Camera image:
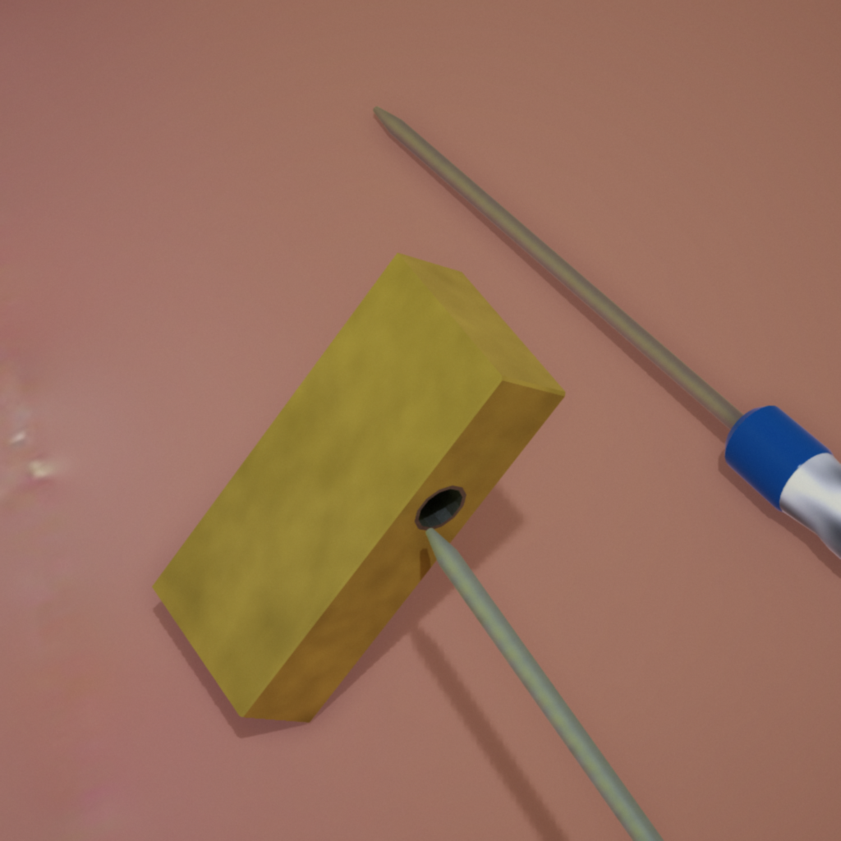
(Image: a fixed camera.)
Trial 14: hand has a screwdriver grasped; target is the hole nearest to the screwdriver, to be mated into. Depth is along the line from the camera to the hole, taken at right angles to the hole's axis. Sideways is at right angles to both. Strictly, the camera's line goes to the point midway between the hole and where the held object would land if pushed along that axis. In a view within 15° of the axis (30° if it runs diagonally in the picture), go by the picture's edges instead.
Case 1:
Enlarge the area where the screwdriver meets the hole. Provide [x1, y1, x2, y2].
[340, 440, 530, 630]
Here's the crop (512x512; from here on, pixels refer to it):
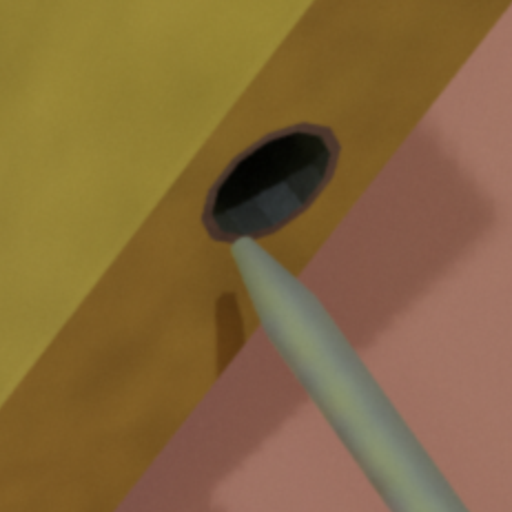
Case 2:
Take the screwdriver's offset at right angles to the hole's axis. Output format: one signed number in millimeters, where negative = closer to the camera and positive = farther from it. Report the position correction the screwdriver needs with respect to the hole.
2
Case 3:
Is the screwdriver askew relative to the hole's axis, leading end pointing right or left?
Right
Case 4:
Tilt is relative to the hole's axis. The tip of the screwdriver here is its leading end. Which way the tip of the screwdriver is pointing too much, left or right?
It points too much to the right.
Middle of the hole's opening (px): (271, 183)
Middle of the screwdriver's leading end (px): (241, 245)
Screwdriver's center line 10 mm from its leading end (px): (314, 348)
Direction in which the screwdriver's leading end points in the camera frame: [-0.47, -0.65, 0.60]
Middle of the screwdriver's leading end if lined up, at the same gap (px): (299, 219)
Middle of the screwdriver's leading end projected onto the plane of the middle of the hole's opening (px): (213, 209)
